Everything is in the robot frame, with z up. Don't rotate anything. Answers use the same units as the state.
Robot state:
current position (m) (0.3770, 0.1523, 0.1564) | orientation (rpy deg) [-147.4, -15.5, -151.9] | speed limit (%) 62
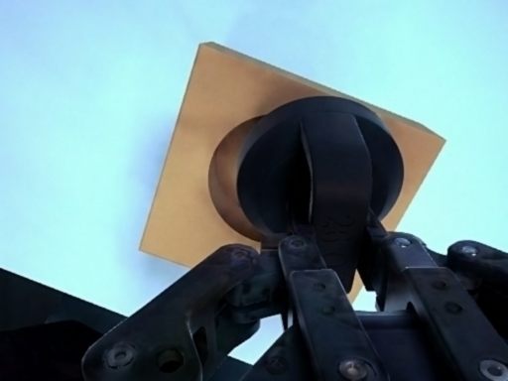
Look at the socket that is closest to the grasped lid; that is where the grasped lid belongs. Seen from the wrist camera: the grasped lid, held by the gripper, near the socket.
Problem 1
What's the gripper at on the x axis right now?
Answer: 0.3770 m
